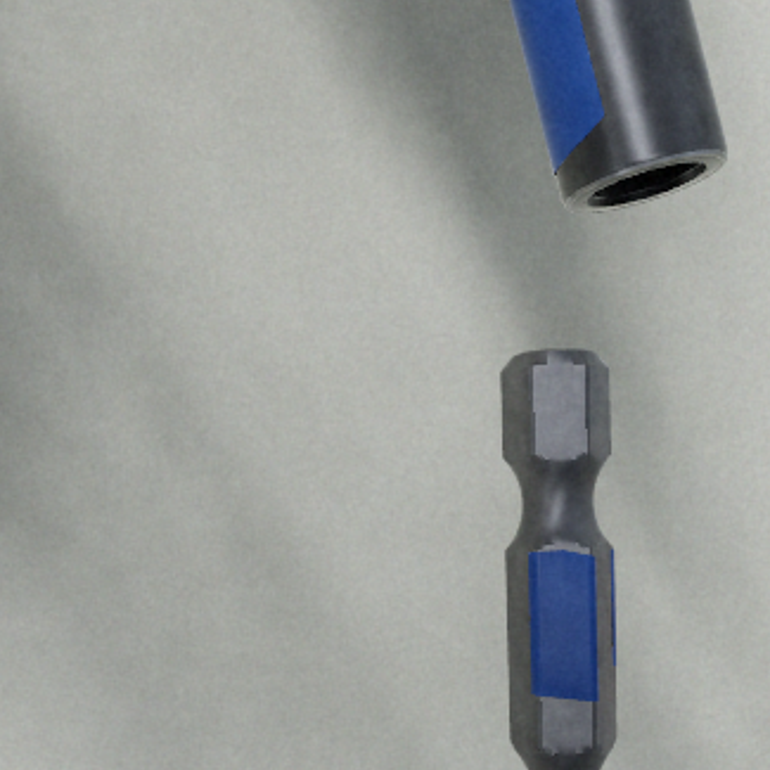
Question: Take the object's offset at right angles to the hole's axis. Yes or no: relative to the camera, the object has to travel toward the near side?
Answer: Yes
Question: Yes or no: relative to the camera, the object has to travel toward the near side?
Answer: Yes
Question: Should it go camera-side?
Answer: Yes.
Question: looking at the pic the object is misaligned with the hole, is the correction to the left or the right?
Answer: to the right
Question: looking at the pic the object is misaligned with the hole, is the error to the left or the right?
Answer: to the left
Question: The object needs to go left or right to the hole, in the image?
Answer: Right
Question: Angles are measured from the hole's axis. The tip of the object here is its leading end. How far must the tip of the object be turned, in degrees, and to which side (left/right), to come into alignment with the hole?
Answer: 13 degrees, left
